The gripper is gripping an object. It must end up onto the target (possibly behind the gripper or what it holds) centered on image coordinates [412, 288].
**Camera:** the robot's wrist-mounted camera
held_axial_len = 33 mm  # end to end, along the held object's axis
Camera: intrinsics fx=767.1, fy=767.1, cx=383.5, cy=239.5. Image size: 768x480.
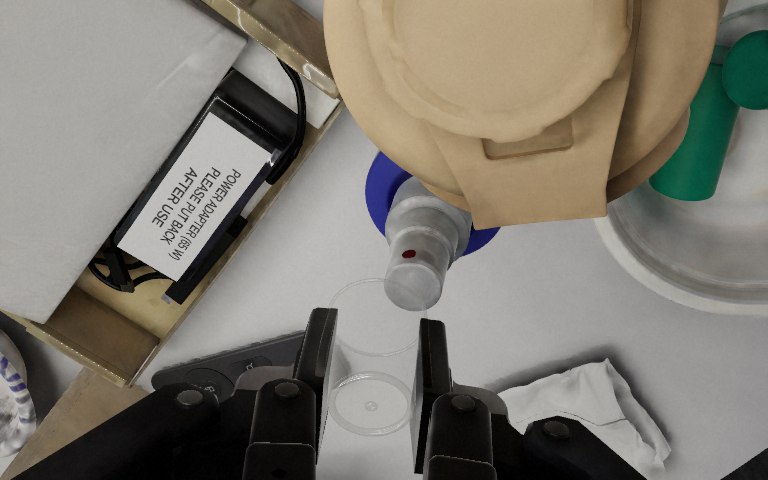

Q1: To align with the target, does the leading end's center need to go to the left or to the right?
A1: right

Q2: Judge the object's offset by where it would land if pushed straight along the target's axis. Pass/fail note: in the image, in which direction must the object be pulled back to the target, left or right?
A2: Right

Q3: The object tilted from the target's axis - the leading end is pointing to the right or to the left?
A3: left

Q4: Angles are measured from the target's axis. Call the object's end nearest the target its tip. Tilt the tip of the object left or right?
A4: Right

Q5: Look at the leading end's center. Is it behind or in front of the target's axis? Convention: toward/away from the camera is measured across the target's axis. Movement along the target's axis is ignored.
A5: in front

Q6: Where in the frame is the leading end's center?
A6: [377, 317]

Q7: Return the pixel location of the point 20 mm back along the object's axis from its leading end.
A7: [373, 368]

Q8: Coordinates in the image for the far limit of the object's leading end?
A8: [367, 354]

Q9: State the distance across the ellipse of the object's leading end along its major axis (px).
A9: 101 px

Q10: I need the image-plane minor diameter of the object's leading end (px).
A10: 78 px

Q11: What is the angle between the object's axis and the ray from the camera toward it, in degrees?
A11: 40°

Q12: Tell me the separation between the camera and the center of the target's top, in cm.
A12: 22.6 cm

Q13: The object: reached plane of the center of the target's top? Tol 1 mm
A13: no
